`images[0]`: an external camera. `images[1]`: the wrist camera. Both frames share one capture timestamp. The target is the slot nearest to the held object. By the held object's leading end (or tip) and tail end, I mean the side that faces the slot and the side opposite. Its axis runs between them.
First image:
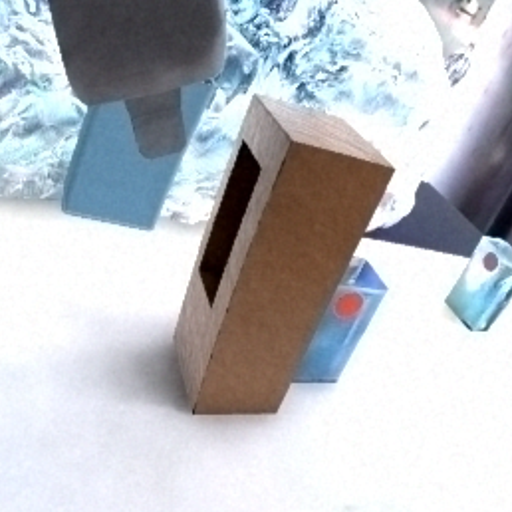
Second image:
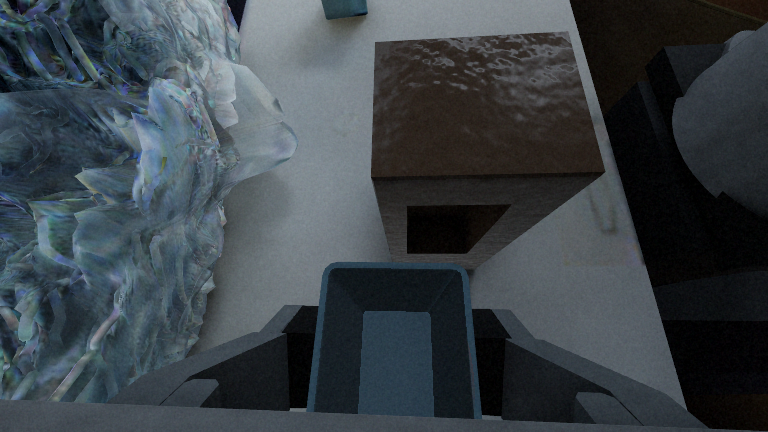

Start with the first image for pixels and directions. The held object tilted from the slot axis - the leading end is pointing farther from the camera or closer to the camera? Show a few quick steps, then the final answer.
If it were straight, the held object would be seen about 77° from end-on
It's seen about 75° from end-on
Its tail end leans 77 - 75 = 2° closer to the camera, so its leading end points farther from the camera
Answer: Farther
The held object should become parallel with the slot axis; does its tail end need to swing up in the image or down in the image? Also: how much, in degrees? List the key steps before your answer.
Leading end at (178, 149)
30 mm back along its center line: (111, 130)
If it were straight, that would be at (109, 137)
The difference has a component of 7.1 px up in the image
At about 2.47 px/mm, that's 7.1 / 2.47 = 2.9 mm
Its tail end leans asin(2.9 / 30) = 6° that way, so its leading end points down in the image
Answer: 6° down
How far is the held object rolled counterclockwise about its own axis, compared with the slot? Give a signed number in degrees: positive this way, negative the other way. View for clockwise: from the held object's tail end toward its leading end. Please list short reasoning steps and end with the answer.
Across its leading end, its midline runs from (151, 215) to (211, 76)
Matched to the slot, that would run from (151, 216) to (211, 75)
So it's rolled about 1° clockwise
Answer: -1
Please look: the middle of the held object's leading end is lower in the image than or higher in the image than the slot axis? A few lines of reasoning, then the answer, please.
Leading end at (178, 149), slot at (225, 224)
Gap along the axis ≈ 24.7 mm
Pushed straight in, it lands at (232, 159)
Its miss has a component of 66.1 px up in the image
Scale that way ≈ 2.32 px/mm
Offset = 66.1 / 2.32 = 28.5 mm
Answer: Higher
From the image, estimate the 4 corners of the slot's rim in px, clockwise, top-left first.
(243, 138), (262, 168), (211, 310), (198, 269)
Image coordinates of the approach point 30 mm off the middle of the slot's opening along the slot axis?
(157, 215)
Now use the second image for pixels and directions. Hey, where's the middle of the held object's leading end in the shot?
(396, 293)
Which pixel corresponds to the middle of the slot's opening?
(445, 235)
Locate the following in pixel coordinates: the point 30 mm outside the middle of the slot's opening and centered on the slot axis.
(449, 313)
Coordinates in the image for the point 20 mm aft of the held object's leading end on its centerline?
(395, 364)
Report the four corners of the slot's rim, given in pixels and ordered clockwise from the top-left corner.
(407, 205), (512, 204), (467, 253), (406, 253)
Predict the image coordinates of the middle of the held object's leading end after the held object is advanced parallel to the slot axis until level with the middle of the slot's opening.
(396, 218)
